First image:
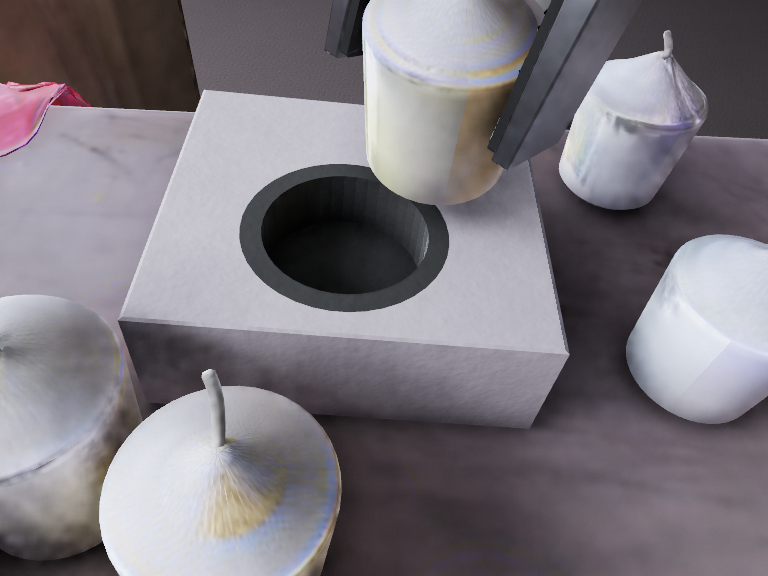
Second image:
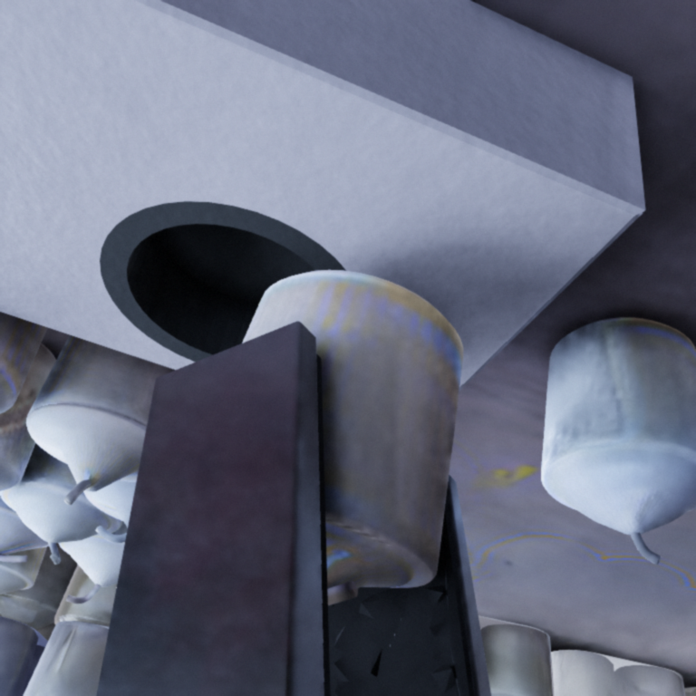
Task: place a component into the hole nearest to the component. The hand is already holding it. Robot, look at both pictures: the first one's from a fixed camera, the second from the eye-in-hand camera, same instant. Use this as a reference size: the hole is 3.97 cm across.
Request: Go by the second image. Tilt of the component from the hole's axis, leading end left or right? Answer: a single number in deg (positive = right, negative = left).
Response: +4
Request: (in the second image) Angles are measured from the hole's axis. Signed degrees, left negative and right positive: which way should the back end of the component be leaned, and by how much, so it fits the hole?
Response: +4°
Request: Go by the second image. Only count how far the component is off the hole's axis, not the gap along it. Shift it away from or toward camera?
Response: Away
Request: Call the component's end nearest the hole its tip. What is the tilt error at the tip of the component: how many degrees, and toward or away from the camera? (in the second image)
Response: 8° toward the camera
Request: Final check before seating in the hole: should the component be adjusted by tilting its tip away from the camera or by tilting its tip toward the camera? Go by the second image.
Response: It should be adjusted by tilting its tip 8° away from the camera.
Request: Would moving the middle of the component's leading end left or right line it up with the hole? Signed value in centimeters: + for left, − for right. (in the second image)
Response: +2.3
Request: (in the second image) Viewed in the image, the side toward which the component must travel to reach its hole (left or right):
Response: Left
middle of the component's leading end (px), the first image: (434, 156)
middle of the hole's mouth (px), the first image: (345, 230)
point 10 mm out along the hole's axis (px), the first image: (348, 198)
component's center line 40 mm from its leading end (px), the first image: (456, 13)
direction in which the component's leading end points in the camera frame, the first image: [-0.04, 0.53, 0.85]
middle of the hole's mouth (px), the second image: (232, 301)
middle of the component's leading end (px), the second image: (362, 324)
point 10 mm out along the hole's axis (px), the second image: (218, 344)
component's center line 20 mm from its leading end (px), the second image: (330, 434)
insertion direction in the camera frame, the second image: [0.16, -0.80, 0.58]
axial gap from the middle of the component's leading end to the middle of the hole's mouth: 1.0 cm
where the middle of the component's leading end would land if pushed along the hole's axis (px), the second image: (370, 281)
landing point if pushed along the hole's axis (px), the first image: (429, 186)
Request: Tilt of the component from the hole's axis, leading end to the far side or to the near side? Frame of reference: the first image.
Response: far side
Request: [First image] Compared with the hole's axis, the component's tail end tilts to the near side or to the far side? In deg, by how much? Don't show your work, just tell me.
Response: near side, 9°
